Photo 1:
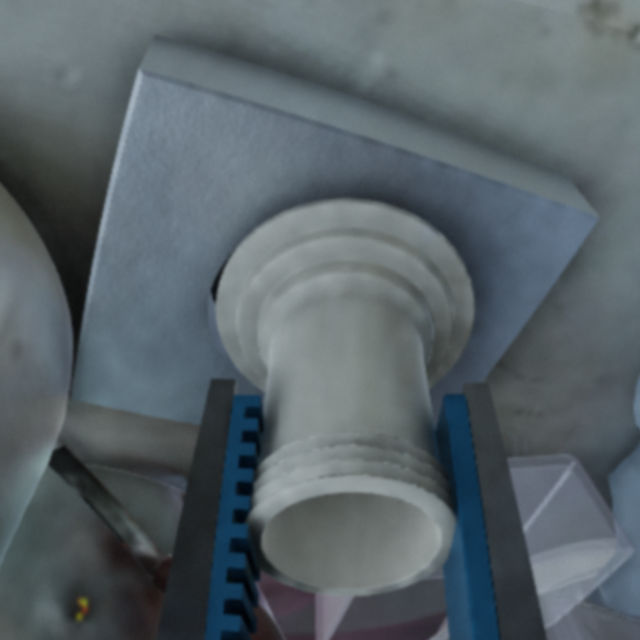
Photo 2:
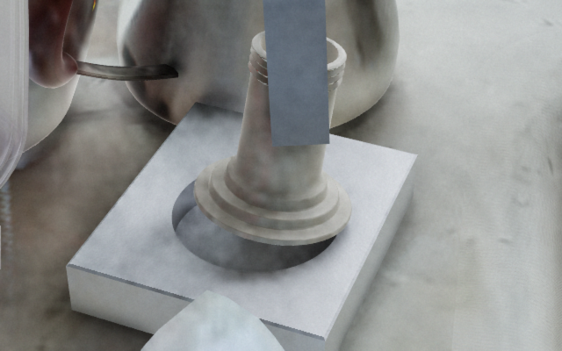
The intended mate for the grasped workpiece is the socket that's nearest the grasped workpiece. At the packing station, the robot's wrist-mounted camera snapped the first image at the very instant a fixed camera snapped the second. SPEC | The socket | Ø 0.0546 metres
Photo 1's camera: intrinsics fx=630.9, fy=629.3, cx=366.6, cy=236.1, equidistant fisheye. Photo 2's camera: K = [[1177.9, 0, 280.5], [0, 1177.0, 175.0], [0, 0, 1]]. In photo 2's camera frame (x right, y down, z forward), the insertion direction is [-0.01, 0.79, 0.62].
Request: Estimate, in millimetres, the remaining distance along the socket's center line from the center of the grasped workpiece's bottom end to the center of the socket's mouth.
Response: 6.2 mm
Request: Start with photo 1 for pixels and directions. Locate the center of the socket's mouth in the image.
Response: (339, 313)
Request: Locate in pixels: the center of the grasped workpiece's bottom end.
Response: (345, 315)
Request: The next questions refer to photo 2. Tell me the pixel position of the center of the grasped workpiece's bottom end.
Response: (272, 200)
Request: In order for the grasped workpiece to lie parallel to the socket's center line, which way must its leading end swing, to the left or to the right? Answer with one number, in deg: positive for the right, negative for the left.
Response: 8
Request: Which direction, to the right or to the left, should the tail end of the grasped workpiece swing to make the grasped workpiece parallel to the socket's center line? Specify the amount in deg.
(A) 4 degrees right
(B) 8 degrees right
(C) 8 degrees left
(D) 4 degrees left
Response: C
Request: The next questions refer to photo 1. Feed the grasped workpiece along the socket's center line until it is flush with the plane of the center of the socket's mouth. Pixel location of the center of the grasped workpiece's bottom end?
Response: (341, 295)
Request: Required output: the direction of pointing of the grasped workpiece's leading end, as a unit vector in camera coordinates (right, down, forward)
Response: [-0.04, -0.46, 0.88]
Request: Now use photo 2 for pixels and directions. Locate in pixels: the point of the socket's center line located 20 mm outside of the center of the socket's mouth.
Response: (256, 165)
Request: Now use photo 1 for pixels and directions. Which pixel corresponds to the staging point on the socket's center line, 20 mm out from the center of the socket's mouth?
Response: (353, 385)
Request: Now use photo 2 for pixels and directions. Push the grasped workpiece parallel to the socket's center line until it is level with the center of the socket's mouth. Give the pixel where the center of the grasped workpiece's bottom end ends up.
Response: (272, 215)
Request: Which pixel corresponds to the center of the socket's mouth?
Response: (256, 214)
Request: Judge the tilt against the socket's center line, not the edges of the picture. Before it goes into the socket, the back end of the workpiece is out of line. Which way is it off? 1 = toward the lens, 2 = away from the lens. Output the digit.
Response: 2
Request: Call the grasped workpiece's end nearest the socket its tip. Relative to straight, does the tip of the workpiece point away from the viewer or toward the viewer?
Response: toward
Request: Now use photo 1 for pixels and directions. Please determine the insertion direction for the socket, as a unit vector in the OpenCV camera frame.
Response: [-0.16, -0.58, 0.80]
